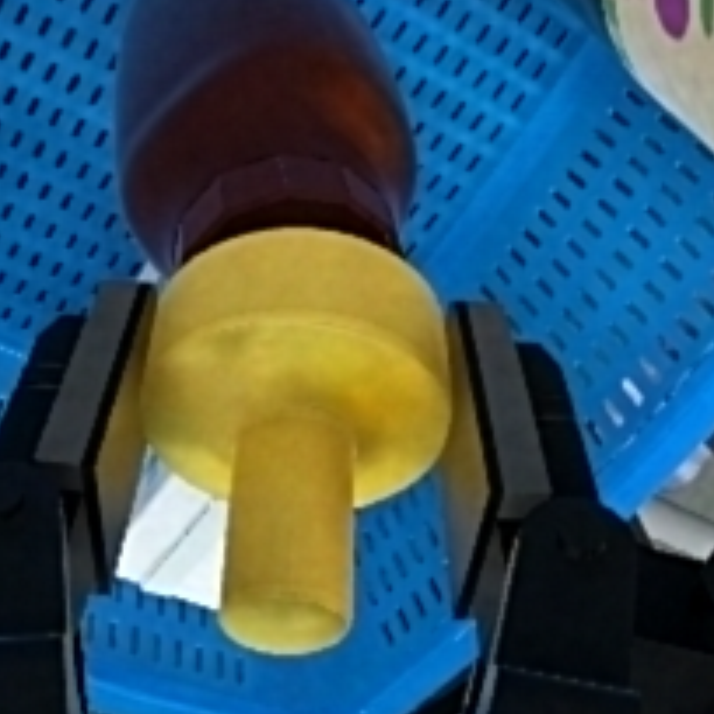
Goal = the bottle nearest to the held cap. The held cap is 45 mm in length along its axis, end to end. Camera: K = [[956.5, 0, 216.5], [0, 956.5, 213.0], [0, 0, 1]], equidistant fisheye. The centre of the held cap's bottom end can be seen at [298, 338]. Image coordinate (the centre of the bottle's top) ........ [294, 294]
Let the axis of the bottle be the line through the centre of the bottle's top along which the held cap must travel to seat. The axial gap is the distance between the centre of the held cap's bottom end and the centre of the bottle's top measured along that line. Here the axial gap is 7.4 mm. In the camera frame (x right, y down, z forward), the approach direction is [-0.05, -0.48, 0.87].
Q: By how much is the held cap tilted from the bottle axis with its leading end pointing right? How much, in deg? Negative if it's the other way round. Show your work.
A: Leading end at [298, 338]
30 mm back along its center line: [290, 520]
If it were straight, that would be at [329, 493]
The difference has a component of 44.5 px left
At about 8.62 px/mm, that's 44.5 / 8.62 = 5.2 mm
Its tail end leans asin(5.2 / 30) = 10° that way, so its leading end points right
Final answer: 10

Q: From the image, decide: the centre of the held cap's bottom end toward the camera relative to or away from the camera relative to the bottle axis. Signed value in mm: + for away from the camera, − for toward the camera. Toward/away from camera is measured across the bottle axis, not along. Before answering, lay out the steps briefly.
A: Leading end at [298, 338], bottle at [294, 294]
Gap along the axis ≈ 7.4 mm
Pushed straight on, it lands at [292, 308]
Its miss has a component of 14.0 px away from the camera
Scale that way ≈ 5.66 px/mm
Offset = 14.0 / 5.66 = 2.5 mm
Final answer: 2.5

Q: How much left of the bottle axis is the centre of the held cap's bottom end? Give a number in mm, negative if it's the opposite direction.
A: 0.6

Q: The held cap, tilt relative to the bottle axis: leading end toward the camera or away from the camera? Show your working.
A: If it were straight, the held cap would be seen about 37° from end-on
It's seen about 46° from end-on
Its tail end leans 46 - 37 = 9° away from the camera, so its leading end points toward the camera
Final answer: Toward

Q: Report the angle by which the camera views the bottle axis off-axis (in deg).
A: 35

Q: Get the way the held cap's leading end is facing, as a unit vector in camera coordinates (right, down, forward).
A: [0.09, -0.62, 0.78]

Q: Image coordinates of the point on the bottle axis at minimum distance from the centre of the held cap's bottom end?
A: [300, 324]
